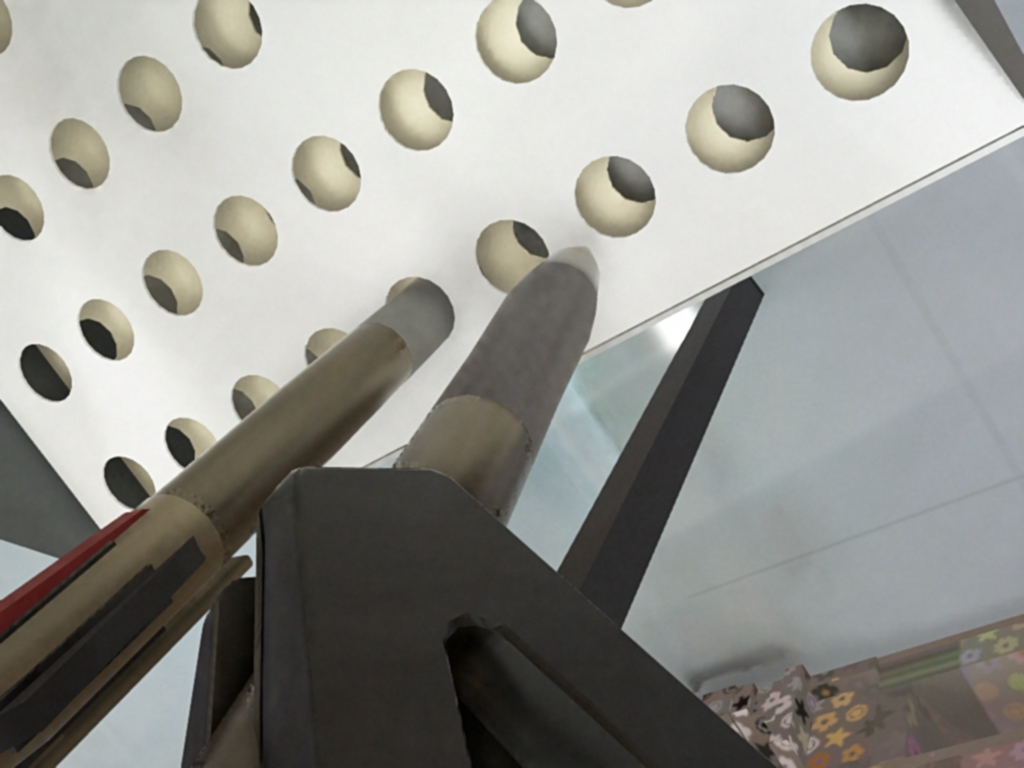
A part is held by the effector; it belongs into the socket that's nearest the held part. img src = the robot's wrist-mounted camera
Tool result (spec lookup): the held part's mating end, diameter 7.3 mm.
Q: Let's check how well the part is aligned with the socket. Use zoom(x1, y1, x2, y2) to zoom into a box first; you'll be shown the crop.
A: zoom(400, 50, 700, 350)
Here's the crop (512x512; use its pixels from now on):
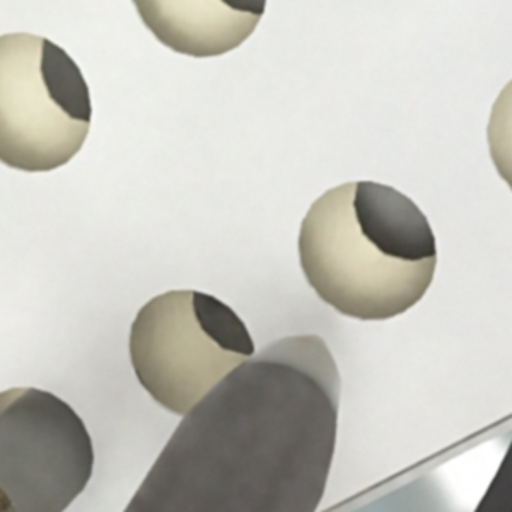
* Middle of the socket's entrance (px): (366, 252)
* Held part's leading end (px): (312, 348)
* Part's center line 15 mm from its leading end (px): (269, 425)
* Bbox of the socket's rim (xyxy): [297, 181, 435, 320]
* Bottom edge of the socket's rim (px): (363, 321)
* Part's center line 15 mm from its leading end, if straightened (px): (251, 417)
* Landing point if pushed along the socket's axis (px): (370, 283)
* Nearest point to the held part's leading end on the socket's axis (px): (307, 315)
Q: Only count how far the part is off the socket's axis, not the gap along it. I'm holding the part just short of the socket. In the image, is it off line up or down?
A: down
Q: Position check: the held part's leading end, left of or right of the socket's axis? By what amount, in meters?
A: 0.0004 m right
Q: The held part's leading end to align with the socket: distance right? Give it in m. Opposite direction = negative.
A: -0.0004
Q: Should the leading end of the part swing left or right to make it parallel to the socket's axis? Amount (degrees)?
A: 5° right
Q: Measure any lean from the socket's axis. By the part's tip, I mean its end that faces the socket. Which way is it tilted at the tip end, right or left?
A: left
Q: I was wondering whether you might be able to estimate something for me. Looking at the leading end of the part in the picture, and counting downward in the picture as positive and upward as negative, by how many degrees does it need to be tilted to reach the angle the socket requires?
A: +2°
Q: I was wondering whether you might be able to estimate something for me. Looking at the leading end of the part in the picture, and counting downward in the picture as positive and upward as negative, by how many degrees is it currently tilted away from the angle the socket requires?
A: -2°
